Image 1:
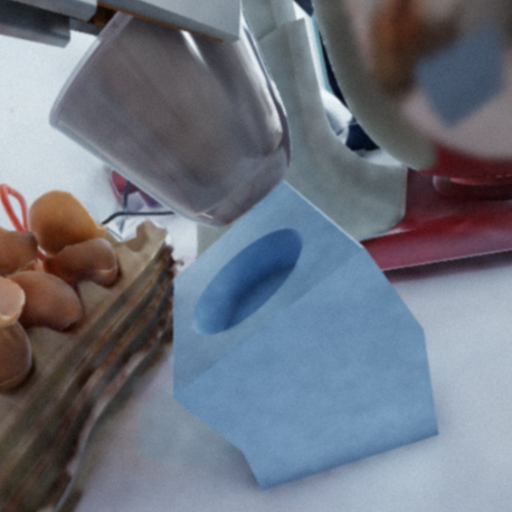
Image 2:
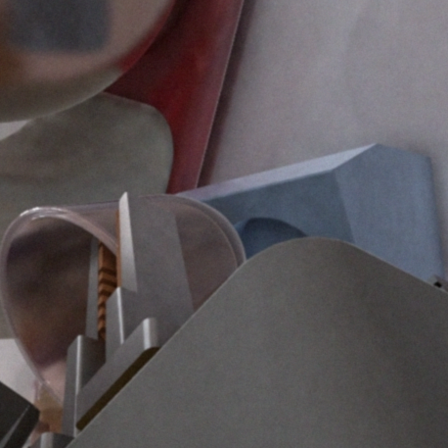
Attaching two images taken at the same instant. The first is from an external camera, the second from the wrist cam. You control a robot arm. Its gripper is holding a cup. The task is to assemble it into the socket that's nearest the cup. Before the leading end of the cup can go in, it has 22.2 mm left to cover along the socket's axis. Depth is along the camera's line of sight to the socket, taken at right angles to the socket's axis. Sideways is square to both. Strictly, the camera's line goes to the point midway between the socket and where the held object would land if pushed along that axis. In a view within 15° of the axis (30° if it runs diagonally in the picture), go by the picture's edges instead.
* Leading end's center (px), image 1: (249, 191)
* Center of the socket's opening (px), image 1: (243, 280)
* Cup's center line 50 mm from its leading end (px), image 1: (153, 73)
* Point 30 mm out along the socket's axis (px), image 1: (191, 225)
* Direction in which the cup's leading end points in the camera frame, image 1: [0.66, 0.62, 0.43]
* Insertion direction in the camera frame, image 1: [0.67, 0.61, 0.43]
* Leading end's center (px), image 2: (202, 252)
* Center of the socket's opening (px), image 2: (272, 285)
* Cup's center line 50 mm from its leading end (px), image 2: (104, 309)
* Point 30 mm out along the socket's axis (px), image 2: (229, 318)
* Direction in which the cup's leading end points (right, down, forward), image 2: [0.60, -0.34, 0.73]
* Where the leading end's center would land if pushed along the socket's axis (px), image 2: (235, 232)
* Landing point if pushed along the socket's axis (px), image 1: (284, 233)
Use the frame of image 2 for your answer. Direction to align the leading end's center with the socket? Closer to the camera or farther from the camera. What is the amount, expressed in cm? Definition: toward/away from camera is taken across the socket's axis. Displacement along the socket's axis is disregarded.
0.0 cm
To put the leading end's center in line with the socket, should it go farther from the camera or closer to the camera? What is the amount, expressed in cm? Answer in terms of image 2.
0.0 cm
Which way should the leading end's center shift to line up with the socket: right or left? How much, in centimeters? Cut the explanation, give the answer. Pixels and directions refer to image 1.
Left, 2.4 cm
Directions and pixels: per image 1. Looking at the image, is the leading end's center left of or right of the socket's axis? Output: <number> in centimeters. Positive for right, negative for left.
+2.4
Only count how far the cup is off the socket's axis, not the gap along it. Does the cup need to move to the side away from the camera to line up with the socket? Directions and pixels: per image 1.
No
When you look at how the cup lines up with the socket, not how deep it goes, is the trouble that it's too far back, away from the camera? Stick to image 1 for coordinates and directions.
Yes
